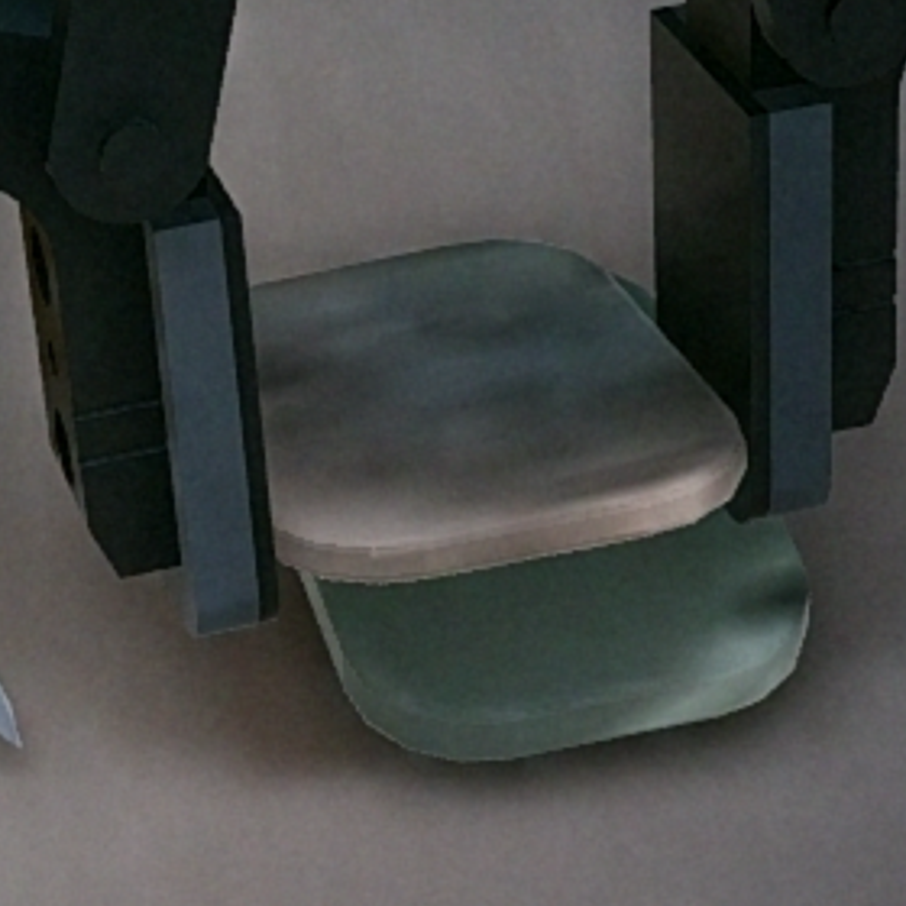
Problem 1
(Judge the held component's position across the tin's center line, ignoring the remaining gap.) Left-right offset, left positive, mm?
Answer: 6 mm

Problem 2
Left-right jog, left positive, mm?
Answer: -6 mm

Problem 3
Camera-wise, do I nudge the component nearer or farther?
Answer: farther

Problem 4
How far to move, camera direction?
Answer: 5 mm away from the camera.

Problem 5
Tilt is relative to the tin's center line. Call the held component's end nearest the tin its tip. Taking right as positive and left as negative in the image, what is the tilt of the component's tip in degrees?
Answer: 5°

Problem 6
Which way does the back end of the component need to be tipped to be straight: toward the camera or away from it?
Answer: The back end needs to be tipped toward the camera.
